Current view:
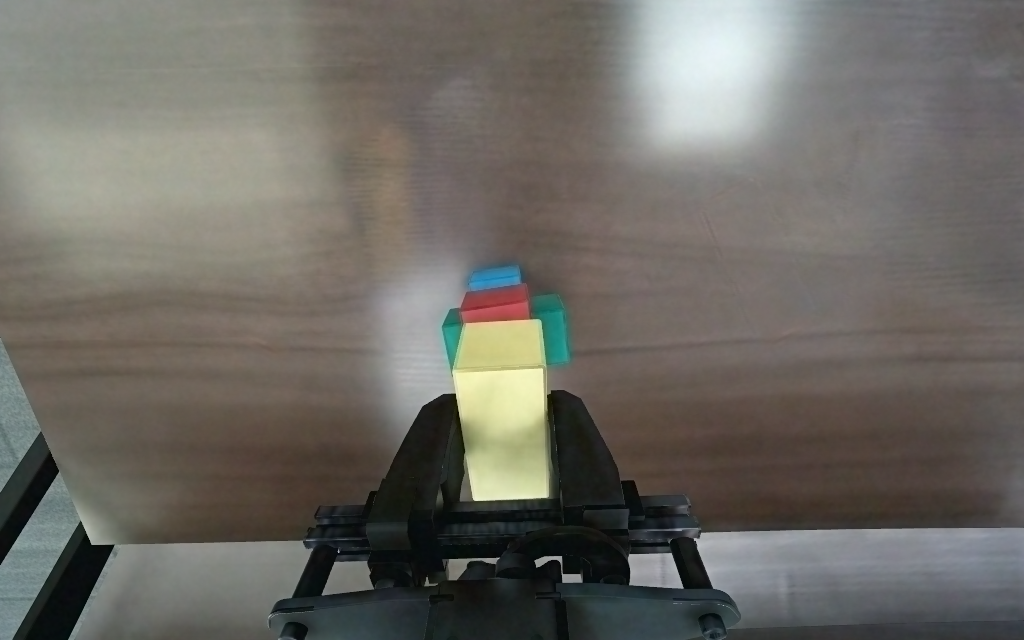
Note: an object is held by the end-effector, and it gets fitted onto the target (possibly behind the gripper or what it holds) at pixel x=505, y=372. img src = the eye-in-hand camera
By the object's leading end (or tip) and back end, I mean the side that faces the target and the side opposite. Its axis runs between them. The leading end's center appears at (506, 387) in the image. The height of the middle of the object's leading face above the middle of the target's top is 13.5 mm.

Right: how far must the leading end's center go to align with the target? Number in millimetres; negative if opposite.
-0.7
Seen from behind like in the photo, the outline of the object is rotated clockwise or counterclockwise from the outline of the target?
clockwise
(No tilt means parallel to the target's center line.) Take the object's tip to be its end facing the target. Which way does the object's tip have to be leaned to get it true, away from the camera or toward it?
Away
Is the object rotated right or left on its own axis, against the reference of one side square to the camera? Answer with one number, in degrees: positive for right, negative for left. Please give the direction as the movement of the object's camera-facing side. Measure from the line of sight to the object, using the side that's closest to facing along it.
-3.9
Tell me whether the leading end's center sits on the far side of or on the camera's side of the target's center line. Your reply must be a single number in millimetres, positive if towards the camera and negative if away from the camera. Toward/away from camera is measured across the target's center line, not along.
0.0
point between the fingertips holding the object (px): (505, 415)
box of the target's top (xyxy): [457, 298, 548, 438]
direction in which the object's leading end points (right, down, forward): [-0.01, -0.50, 0.87]
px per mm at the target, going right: 2.4
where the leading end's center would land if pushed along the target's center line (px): (506, 372)
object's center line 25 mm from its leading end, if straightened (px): (506, 423)
